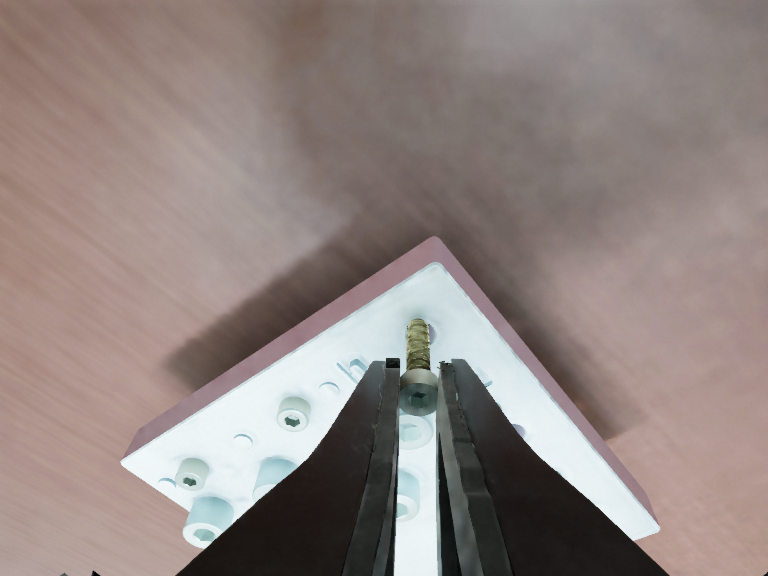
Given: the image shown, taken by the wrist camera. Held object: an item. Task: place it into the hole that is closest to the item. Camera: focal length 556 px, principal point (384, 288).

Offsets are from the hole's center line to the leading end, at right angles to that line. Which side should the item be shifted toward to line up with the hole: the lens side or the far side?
the far side

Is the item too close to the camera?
Yes.

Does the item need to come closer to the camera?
No.

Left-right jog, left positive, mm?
-1 mm

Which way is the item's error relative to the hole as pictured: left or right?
Left

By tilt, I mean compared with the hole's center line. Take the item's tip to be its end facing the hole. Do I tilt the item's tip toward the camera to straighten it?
Yes.
